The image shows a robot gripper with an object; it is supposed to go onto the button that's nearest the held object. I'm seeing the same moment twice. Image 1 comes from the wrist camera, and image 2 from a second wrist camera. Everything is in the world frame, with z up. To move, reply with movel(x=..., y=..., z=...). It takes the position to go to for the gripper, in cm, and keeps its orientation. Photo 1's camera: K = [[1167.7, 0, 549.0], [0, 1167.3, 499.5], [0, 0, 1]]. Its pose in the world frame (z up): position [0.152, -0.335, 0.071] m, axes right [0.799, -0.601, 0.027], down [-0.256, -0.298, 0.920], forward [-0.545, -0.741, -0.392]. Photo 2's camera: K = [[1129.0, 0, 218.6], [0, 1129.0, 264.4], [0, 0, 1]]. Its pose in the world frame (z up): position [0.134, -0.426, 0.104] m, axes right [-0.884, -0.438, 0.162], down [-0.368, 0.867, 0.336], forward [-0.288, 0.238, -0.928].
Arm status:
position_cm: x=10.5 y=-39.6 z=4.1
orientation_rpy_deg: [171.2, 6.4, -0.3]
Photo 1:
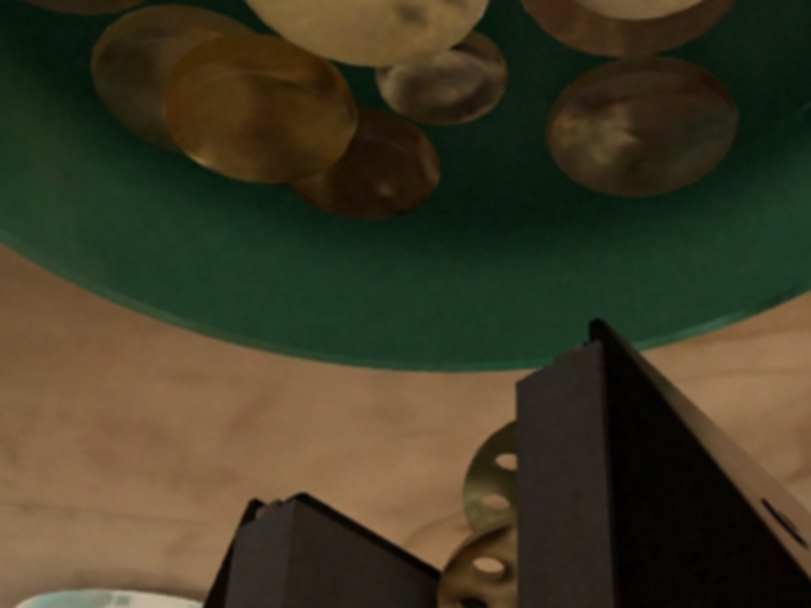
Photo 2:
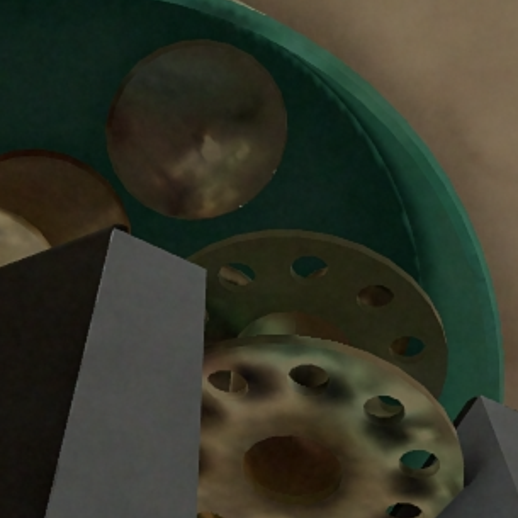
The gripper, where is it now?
x=10.5 y=-39.6 z=4.1
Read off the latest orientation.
[171.2, 6.4, -0.3]
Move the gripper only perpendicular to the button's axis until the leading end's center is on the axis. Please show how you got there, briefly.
Now at x=10.5 y=-39.6 z=4.1
Move by x=0.4 y=-0.5 z=0.0
x: 10.5 + 0.4 = 10.9
y: -39.6 - 0.5 = -40.1
z: 4.1 + 0.0 = 4.1
Final answer: movel(x=10.9, y=-40.1, z=4.1)
